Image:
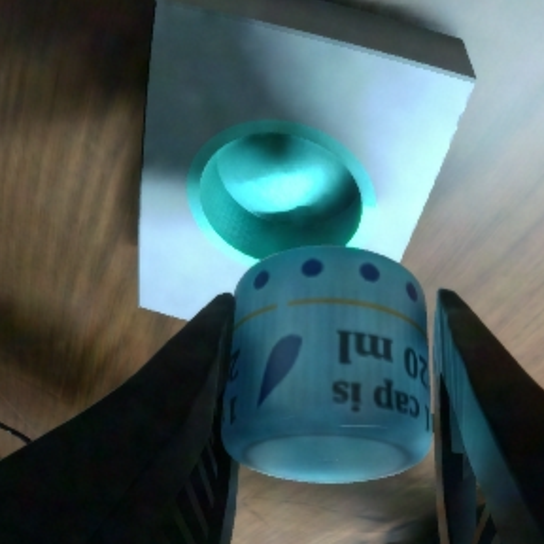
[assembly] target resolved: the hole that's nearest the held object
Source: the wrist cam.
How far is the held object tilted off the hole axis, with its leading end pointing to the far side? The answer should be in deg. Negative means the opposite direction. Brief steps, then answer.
Leading end at (329, 300)
30 mm back along its center line: (326, 460)
If it were straight, that would be at (311, 448)
The difference has a component of 12.3 px to the far side
At about 2.97 px/mm, that's 12.3 / 2.97 = 4.1 mm
Its back end leans asin(4.1 / 30) = 8° that way, so its leading end points to the near side
So: -8
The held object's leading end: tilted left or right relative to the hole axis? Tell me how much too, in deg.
Left, 5°
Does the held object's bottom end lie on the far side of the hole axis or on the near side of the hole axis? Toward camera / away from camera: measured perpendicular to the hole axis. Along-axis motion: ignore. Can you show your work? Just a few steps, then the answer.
Leading end at (329, 300), hole at (279, 204)
Gap along the axis ≈ 29.0 mm
Pushed straight in, it lands at (341, 203)
Its miss has a component of 13.1 px to the near side
Scale that way ≈ 3.55 px/mm
Offset = 13.1 / 3.55 = 3.7 mm
So: Near side
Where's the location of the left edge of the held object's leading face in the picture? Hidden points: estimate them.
(234, 289)
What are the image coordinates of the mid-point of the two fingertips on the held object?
(331, 323)
